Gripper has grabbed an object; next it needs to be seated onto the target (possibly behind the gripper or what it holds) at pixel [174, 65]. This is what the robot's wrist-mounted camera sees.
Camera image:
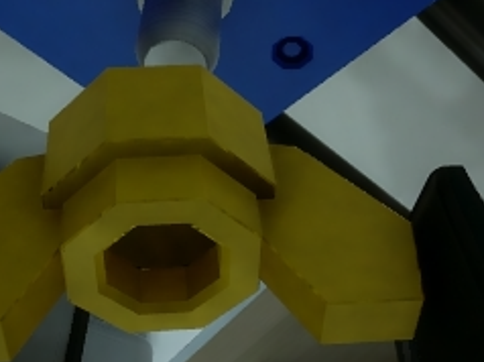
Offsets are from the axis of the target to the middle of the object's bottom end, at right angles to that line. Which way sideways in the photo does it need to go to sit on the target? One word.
right
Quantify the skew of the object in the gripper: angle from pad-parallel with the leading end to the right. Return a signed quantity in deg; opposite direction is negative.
-1
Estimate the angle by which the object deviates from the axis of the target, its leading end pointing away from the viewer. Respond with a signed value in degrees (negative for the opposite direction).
4
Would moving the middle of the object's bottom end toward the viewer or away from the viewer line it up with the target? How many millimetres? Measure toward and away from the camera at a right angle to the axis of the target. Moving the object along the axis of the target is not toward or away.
Away, 0.5 mm
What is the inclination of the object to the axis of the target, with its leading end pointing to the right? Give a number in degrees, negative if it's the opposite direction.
-7
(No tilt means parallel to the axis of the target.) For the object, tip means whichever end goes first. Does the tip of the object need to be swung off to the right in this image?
Yes.
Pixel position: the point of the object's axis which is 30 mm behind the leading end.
(164, 287)
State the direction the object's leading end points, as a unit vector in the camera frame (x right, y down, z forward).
[-0.07, -0.66, 0.75]
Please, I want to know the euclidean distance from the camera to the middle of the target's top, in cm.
15.7 cm
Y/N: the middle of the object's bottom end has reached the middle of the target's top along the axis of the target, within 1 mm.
No
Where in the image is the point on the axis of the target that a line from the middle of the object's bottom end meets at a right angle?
(163, 151)
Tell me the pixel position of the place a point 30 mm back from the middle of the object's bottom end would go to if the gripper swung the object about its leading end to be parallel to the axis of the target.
(136, 294)
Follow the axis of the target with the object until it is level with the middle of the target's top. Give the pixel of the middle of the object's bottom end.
(169, 62)
